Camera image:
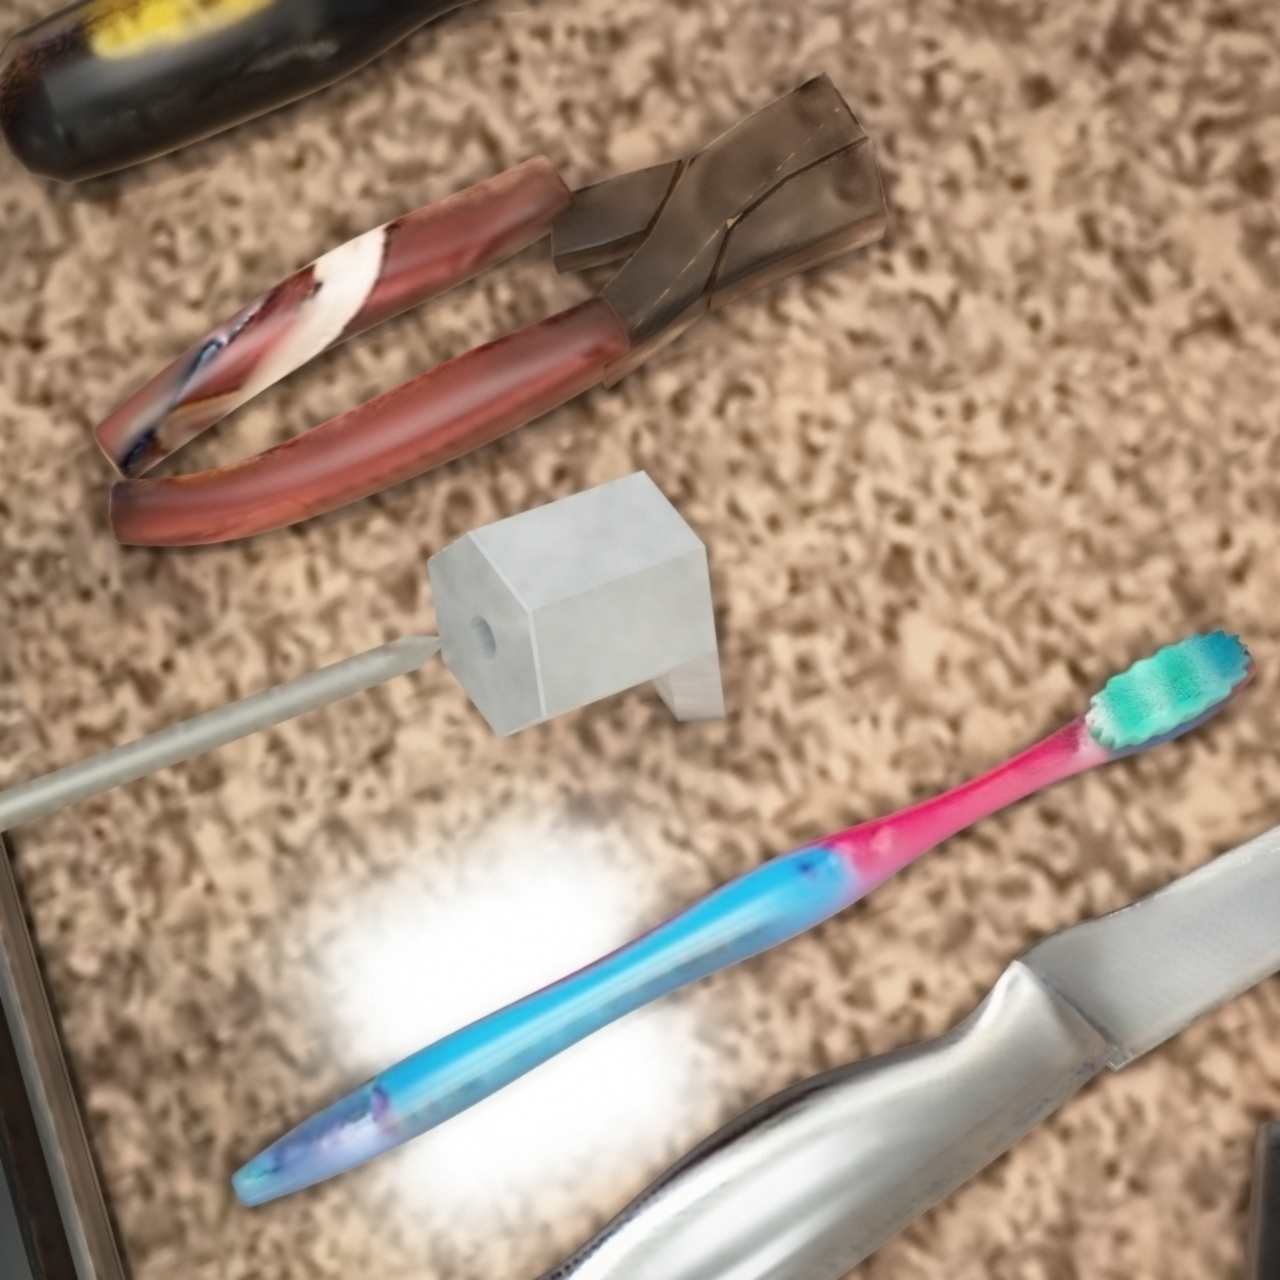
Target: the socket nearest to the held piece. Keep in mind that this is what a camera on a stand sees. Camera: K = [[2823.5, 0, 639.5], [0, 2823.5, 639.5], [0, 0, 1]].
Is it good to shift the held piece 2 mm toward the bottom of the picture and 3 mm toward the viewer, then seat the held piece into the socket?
No. Swing the held piece's tail end 6.6 deg toward the viewer, pivoting on its leading end. Then make that move, and guide it straight in.
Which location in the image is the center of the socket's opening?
[483, 637]
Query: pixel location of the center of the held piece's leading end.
[441, 640]
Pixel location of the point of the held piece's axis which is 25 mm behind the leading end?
[280, 703]
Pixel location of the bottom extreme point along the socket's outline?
[491, 659]
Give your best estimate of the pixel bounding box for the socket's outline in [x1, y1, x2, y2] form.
[471, 615, 495, 659]
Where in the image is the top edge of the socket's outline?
[475, 615]
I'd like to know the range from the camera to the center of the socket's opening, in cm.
39.9 cm
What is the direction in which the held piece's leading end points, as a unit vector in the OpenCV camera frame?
[0.86, -0.35, 0.37]
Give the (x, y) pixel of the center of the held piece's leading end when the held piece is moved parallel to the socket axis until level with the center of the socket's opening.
[470, 630]
